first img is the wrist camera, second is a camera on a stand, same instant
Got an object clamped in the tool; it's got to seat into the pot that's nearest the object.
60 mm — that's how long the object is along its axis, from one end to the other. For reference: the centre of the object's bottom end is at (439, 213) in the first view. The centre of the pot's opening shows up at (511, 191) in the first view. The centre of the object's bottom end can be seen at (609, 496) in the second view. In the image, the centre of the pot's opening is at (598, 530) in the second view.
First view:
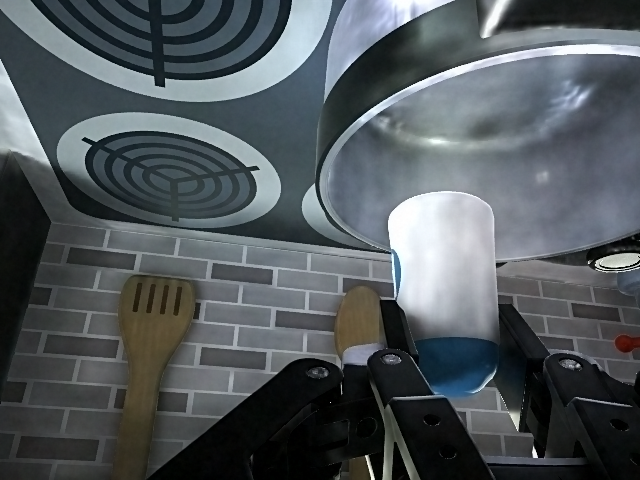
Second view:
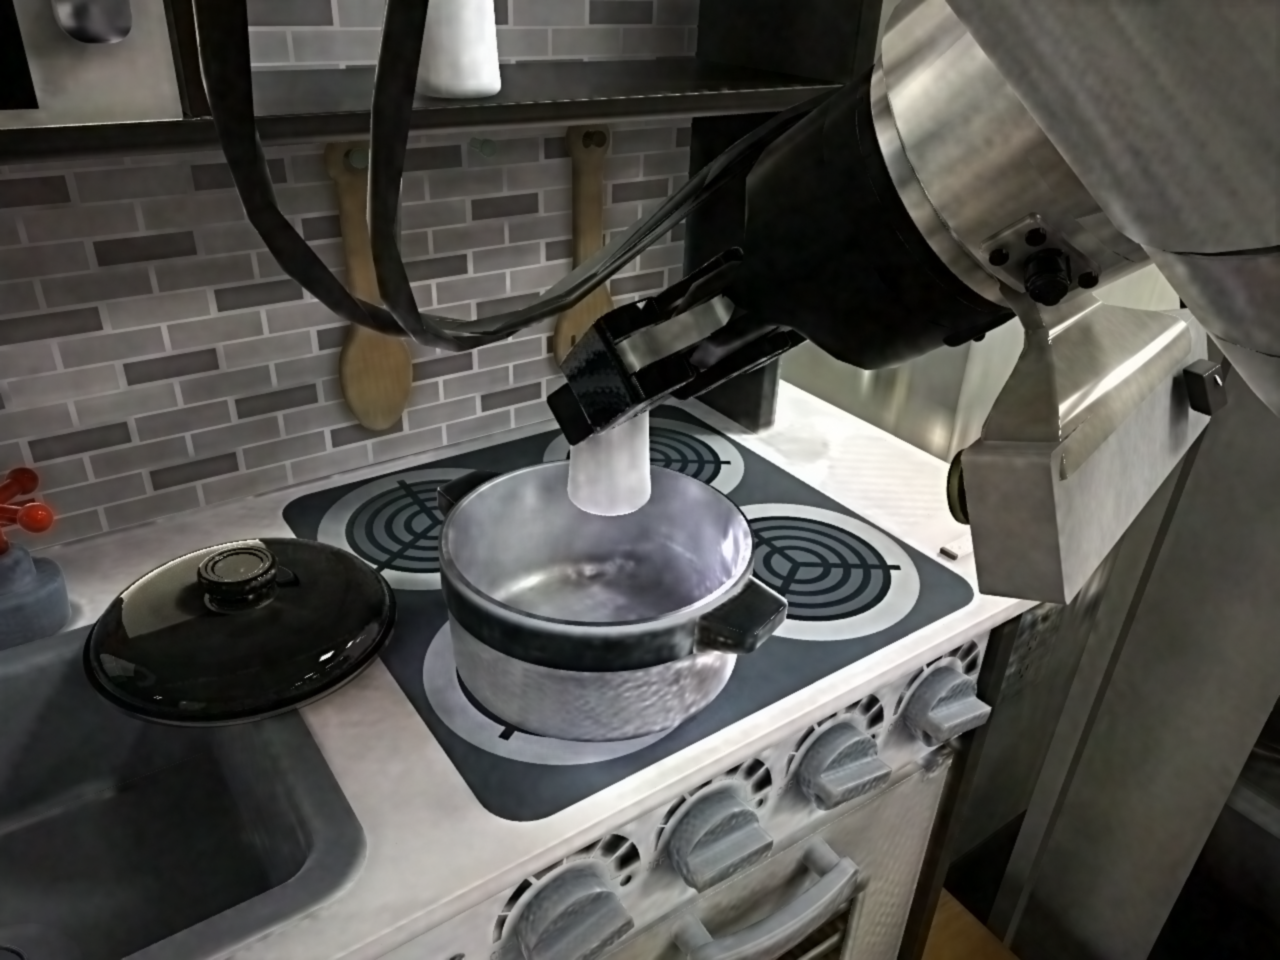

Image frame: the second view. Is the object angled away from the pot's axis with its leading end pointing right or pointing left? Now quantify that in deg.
0°

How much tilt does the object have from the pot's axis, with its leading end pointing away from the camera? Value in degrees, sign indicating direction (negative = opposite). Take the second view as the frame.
0

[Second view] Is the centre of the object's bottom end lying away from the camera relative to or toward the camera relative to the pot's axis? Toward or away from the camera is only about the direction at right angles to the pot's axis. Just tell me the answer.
Away
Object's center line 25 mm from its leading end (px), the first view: (444, 283)
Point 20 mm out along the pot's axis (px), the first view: (519, 249)
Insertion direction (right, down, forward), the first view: [0.04, -0.91, 0.42]
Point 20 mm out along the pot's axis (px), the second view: (598, 485)
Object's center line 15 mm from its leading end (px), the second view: (609, 465)
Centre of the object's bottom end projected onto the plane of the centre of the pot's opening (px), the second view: (609, 499)
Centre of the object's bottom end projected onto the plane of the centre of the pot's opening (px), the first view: (438, 209)

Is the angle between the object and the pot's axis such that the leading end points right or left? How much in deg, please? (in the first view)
0°

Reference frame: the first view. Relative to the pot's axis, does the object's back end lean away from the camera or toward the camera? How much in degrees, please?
0°
